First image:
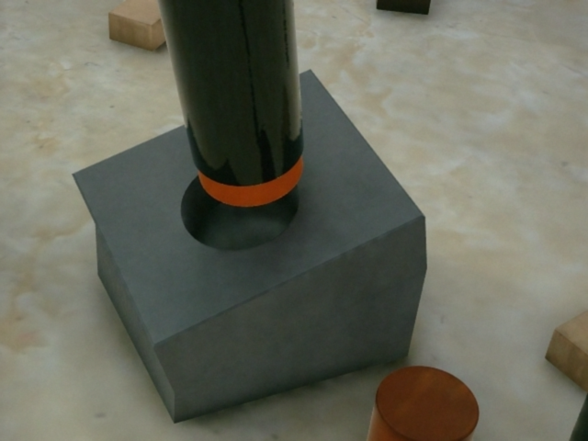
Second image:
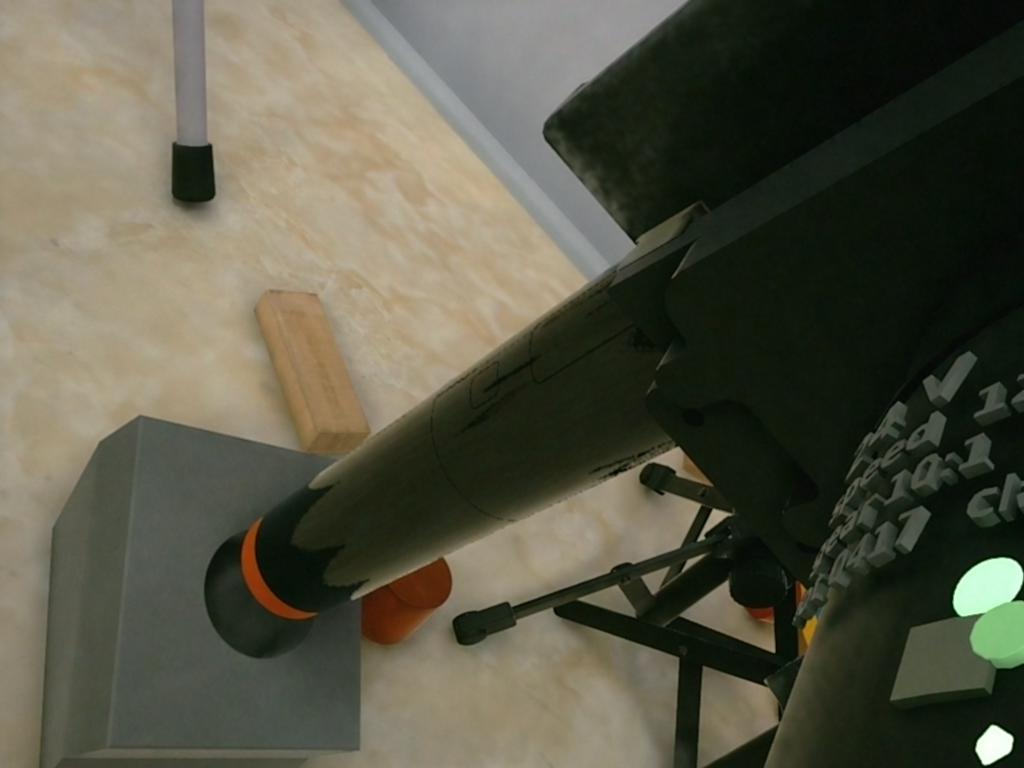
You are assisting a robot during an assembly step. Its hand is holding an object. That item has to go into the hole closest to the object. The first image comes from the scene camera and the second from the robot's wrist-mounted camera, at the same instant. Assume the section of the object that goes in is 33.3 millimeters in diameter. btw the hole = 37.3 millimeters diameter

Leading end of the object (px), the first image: (251, 170)
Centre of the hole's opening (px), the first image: (239, 201)
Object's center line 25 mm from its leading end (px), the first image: (242, 107)
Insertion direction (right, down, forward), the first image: [0.13, 0.61, 0.78]
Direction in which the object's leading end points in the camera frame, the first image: [0.07, 0.68, 0.73]
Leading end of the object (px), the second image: (290, 564)
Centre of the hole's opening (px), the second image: (263, 592)
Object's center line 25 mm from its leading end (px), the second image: (337, 537)
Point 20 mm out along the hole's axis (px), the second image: (302, 578)
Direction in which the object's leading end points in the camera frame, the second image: [-0.64, 0.41, 0.65]
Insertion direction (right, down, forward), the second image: [-0.69, 0.32, 0.65]
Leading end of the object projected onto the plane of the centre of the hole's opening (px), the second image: (267, 573)
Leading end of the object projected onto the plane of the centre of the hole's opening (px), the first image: (257, 196)
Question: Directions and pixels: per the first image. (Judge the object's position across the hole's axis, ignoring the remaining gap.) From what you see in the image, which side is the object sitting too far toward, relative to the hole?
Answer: The right
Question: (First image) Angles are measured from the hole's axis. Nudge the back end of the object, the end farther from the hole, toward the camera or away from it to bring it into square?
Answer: Toward the camera
